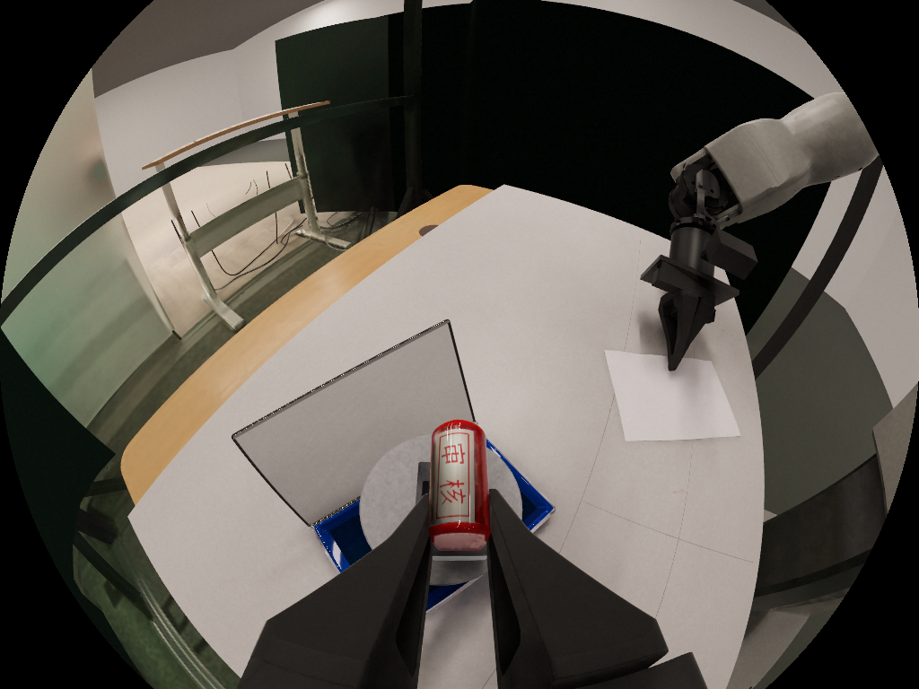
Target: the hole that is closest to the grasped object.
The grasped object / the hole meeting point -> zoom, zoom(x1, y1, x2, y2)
zoom(320, 400, 530, 610)
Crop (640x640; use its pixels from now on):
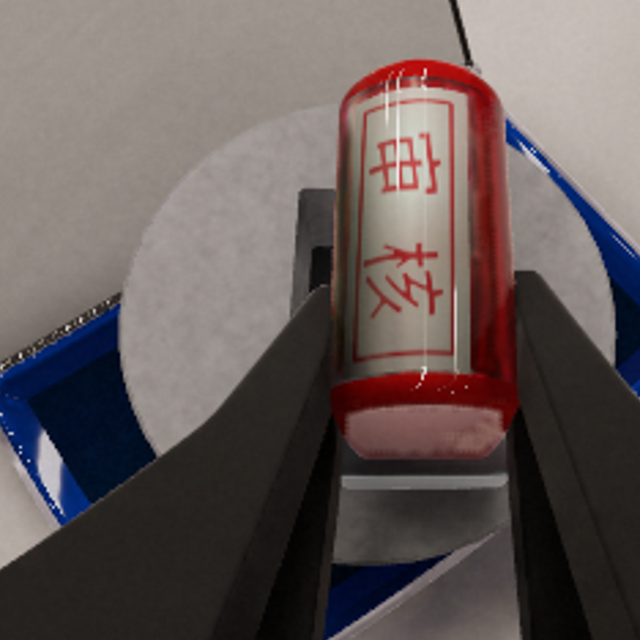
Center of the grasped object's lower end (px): [421, 345]
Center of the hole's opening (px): [366, 319]
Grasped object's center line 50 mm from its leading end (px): [423, 229]
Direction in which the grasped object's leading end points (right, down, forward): [-0.01, 0.71, 0.71]
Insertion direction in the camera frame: [-0.04, 0.68, 0.73]
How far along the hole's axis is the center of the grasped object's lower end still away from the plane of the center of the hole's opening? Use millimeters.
Hard to tell when looking along the axis: about 0 to 11 mm. A side view would settle it.
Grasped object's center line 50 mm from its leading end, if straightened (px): [438, 245]
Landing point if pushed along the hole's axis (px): [420, 355]
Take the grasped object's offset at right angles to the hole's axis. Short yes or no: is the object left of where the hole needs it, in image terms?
No
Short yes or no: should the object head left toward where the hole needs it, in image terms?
Yes
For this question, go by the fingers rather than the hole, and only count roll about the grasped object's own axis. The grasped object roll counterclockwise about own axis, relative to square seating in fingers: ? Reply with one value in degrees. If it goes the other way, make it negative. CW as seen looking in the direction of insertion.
1
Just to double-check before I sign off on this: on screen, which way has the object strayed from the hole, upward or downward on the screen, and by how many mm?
Downward, 6 mm
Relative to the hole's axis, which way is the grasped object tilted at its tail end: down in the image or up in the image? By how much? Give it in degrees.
Up, 2 deg
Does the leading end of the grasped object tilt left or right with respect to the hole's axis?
Right
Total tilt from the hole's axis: 3 deg
